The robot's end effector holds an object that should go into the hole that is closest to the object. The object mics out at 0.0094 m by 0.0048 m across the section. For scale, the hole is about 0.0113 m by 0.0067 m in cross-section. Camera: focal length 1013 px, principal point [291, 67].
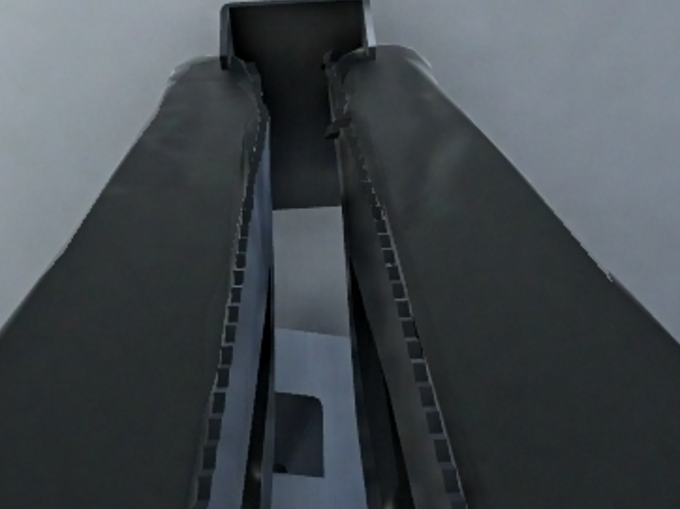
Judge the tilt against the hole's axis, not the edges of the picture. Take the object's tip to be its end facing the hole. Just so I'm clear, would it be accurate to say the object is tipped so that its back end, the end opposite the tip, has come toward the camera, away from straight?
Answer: Yes
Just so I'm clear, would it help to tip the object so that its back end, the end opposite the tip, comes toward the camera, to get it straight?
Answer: No
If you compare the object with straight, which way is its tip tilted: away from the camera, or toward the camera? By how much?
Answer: Away from the camera, 6 degrees
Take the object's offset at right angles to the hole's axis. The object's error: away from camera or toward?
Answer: Away from the camera.
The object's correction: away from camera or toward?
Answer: Toward the camera.
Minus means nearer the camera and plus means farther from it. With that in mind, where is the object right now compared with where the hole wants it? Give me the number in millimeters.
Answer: +9 mm
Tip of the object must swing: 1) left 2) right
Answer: 1
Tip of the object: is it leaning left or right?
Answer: Right.
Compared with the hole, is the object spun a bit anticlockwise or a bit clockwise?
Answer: anticlockwise
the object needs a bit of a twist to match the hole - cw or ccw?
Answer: cw
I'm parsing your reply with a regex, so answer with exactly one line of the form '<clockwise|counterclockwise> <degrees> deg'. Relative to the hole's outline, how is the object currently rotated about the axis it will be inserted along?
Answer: counterclockwise 2 deg
